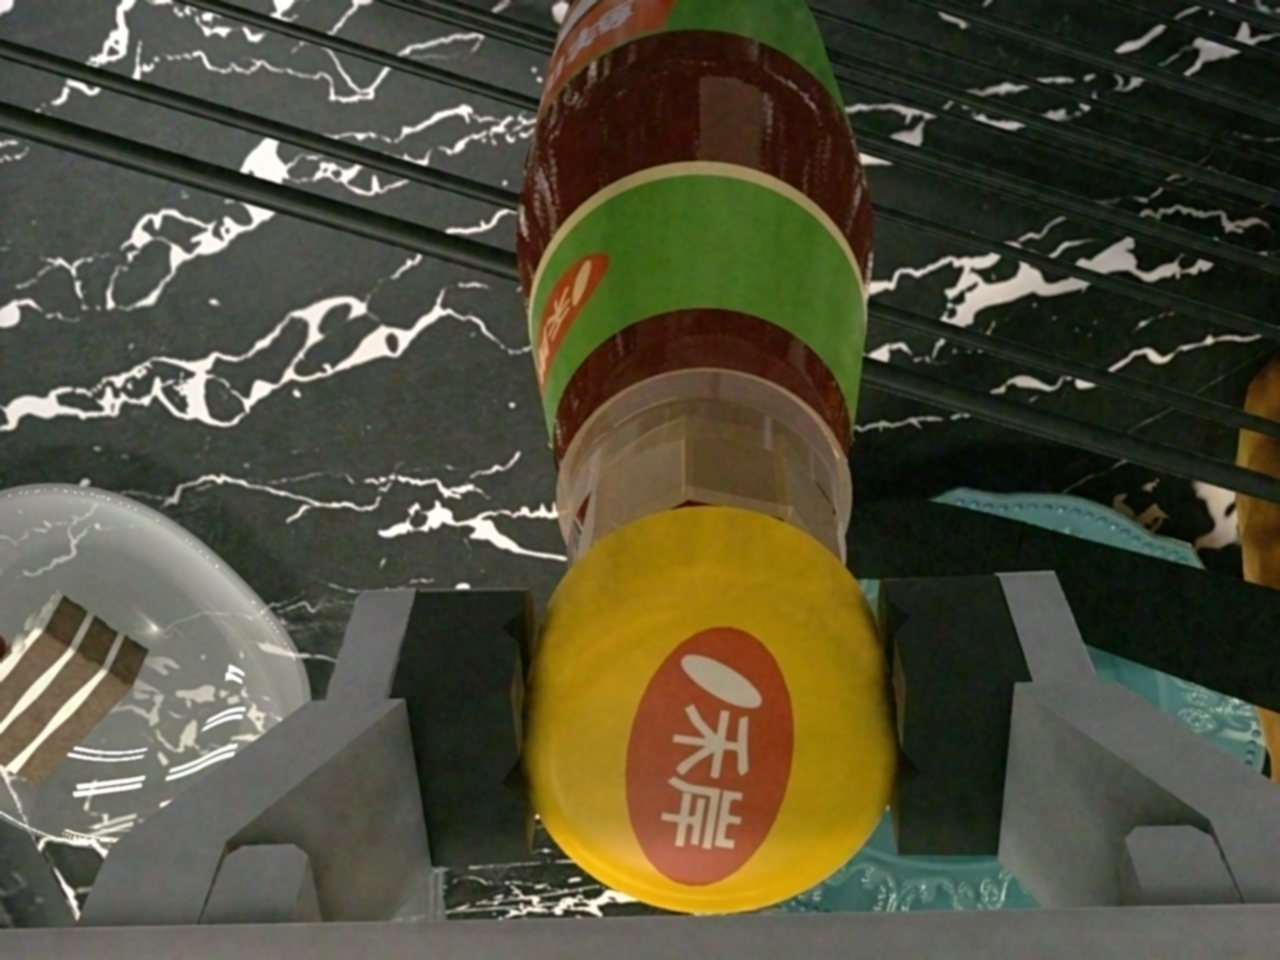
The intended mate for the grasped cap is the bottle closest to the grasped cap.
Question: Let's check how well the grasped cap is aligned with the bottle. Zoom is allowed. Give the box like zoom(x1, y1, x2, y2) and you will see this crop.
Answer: zoom(450, 380, 1000, 930)
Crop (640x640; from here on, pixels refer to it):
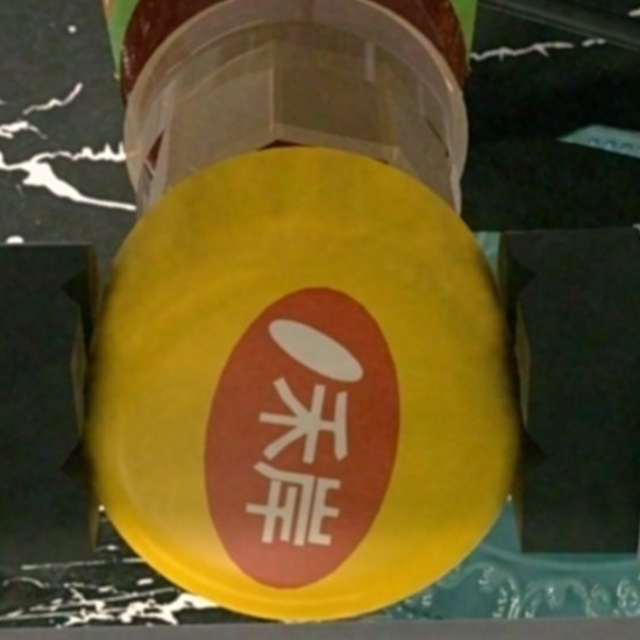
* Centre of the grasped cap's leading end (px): (300, 335)
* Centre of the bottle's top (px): (299, 260)
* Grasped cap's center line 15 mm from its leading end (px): (301, 428)
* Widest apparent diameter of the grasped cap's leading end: 403 px
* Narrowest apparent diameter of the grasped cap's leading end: 365 px
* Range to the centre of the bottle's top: 14.4 cm
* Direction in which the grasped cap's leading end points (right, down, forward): [0.03, -0.31, 0.95]
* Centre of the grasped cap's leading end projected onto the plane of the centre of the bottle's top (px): (298, 280)
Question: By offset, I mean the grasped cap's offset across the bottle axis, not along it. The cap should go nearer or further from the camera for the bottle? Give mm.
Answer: Nearer, 2 mm.
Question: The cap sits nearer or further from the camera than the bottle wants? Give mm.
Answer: Further, 2 mm.
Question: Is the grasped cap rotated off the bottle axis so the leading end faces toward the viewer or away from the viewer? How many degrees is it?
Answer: Away, 12 deg
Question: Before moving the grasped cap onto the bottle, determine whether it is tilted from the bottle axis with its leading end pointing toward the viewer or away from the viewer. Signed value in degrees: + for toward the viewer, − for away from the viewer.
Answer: -12
